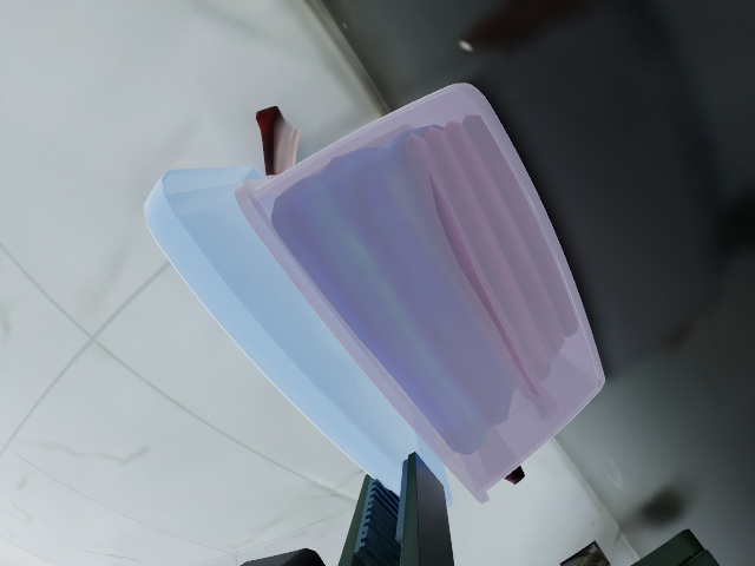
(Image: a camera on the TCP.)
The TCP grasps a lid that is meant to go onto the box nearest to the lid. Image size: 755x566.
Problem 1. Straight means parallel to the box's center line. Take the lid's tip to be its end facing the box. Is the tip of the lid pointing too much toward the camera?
Yes
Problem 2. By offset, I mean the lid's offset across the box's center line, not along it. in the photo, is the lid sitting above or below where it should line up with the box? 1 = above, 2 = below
1
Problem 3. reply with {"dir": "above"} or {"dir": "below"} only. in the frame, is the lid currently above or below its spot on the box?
{"dir": "above"}
